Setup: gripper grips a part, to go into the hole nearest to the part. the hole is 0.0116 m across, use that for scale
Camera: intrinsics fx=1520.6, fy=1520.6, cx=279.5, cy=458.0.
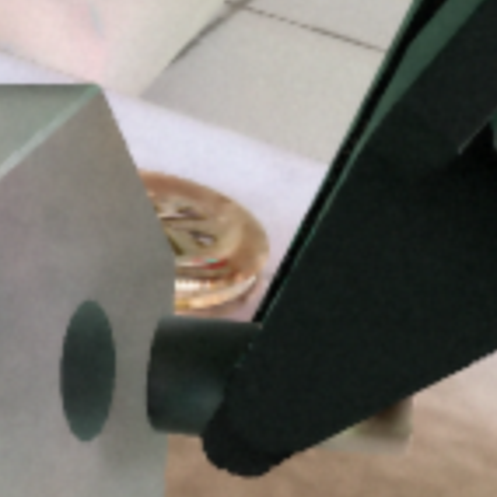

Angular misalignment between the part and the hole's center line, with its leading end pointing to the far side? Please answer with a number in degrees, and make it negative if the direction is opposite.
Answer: -9

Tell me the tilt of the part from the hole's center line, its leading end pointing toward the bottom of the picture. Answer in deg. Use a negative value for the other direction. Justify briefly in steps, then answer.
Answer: Leading end at (158, 373)
20 mm back along its center line: (408, 396)
If it were straight, that would be at (404, 383)
The difference has a component of 13.3 px toward the bottom of the picture
At about 12.92 px/mm, that's 13.3 / 12.92 = 1.0 mm
Its tail end leans asin(1.0 / 20) = 3° that way, so its leading end points toward the top of the picture
Answer: -3

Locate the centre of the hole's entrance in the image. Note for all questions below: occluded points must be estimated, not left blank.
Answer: (89, 371)

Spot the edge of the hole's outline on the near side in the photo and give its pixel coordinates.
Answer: (60, 370)

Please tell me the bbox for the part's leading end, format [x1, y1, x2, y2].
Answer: [145, 313, 170, 432]

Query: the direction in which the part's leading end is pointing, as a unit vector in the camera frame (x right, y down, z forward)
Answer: [-0.99, -0.10, 0.11]

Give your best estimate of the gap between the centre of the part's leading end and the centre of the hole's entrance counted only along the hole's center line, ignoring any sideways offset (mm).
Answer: 5.9

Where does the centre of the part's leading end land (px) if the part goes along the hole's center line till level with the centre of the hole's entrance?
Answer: (90, 370)
